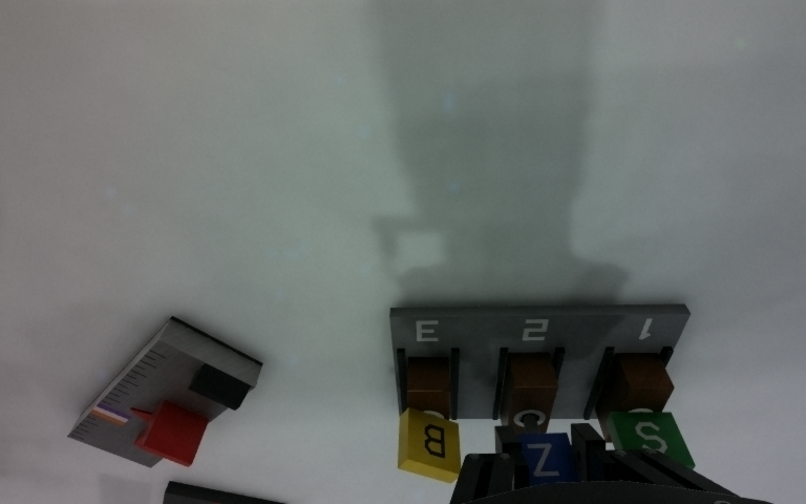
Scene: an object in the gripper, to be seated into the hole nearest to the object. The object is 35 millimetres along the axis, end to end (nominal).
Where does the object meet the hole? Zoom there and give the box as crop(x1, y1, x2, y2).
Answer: crop(470, 390, 580, 500)
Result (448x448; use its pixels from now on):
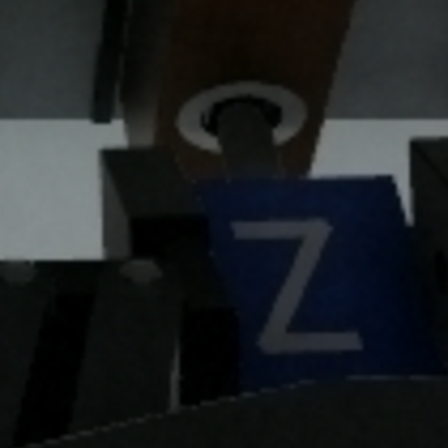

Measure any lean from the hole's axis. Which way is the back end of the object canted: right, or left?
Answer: It's canted right.

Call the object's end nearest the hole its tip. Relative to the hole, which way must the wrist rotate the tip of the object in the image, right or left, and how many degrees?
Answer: Right, 3 degrees

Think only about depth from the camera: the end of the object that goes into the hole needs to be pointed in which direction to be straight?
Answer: Toward the camera

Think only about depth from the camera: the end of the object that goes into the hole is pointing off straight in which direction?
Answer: Away from the camera

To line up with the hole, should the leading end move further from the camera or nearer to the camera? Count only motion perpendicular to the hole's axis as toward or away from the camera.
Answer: further

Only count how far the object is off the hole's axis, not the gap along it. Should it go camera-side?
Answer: No.

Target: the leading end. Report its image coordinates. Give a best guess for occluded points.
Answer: (239, 113)

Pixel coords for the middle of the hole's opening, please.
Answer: (241, 118)

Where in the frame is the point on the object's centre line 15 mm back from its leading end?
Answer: (271, 237)

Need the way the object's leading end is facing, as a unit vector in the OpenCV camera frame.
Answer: [0.00, -0.56, 0.83]

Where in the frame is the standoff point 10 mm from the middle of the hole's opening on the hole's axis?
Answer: (258, 203)

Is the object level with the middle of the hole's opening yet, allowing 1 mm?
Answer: yes

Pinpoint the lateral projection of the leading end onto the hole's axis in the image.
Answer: (242, 123)

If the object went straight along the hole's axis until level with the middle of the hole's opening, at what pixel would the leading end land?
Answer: (238, 108)
